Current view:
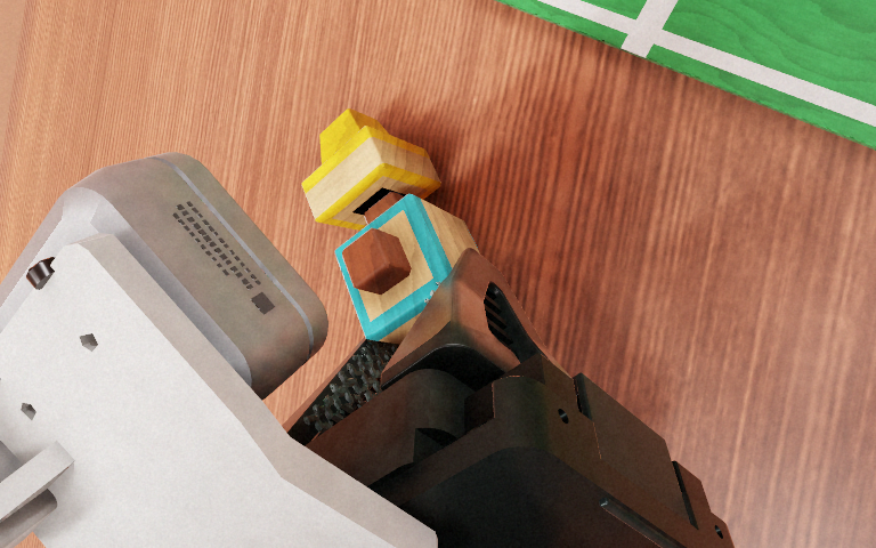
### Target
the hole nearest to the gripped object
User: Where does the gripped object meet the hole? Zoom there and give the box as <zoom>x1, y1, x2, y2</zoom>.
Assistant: <zoom>290, 150, 480, 340</zoom>
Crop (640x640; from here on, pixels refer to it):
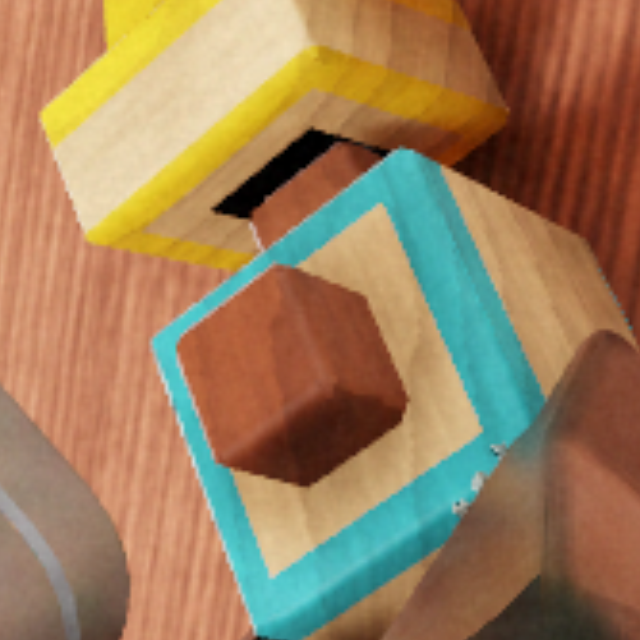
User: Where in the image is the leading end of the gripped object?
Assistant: [330, 189]
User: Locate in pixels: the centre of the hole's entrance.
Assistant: [306, 182]
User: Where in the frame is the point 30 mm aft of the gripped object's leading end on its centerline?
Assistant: [442, 451]
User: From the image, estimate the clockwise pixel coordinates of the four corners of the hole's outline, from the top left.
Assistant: [207, 211], [310, 127], [403, 154], [303, 233]
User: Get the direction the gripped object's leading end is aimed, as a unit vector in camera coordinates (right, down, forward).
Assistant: [-0.37, -0.83, 0.42]
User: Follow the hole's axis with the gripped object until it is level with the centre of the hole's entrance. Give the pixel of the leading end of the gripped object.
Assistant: [324, 174]
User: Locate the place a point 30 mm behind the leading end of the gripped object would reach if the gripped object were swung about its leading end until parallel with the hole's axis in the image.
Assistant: [447, 460]
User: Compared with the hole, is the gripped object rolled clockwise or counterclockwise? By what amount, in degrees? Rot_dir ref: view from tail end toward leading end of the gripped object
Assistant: clockwise, 5 degrees
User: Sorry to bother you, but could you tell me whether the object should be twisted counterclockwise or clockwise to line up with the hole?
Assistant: Counterclockwise
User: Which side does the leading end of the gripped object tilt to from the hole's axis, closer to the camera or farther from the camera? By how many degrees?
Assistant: farther, 5 degrees
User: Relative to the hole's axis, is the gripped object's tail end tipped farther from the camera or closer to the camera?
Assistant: closer
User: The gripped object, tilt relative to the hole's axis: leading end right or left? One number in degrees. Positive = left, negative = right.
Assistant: 0
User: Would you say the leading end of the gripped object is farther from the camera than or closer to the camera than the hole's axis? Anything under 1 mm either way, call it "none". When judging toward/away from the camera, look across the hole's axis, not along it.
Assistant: none
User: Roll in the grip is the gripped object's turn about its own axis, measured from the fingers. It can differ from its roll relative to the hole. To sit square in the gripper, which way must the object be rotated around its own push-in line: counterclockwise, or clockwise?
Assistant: It must be rotated counterclockwise, by 6 degrees.
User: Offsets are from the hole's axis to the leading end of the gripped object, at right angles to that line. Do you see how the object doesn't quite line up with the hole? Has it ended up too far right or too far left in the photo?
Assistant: It's ended up too far right.
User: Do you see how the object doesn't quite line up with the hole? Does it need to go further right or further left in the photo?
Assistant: It needs to go further left.
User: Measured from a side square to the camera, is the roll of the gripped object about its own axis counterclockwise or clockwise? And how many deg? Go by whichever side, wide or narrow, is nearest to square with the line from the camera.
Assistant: counterclockwise, 26 degrees
